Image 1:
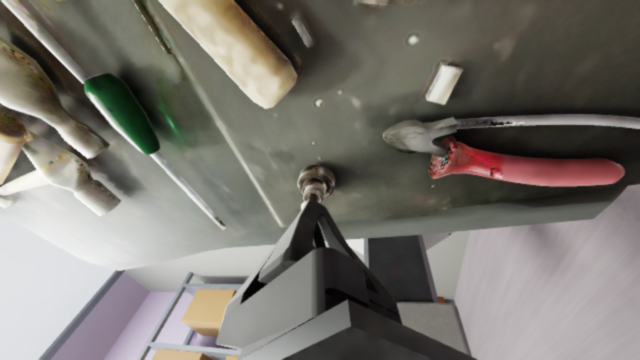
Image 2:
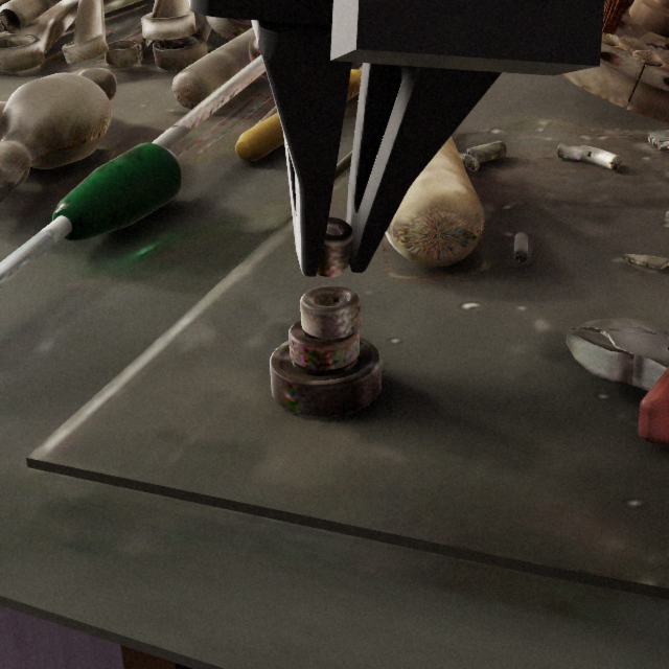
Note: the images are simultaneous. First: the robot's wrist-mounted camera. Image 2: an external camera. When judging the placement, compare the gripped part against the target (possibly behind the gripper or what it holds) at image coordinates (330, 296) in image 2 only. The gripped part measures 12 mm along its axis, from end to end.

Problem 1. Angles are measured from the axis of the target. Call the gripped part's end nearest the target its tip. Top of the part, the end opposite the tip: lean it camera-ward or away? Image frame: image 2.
Away
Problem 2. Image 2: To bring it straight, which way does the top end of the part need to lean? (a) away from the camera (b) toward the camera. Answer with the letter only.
a
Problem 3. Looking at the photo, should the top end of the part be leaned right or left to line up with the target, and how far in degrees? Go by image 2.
Left, 10°
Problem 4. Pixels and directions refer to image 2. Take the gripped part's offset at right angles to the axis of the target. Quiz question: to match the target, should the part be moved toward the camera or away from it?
Toward it
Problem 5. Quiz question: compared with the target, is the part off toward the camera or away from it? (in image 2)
Away from it
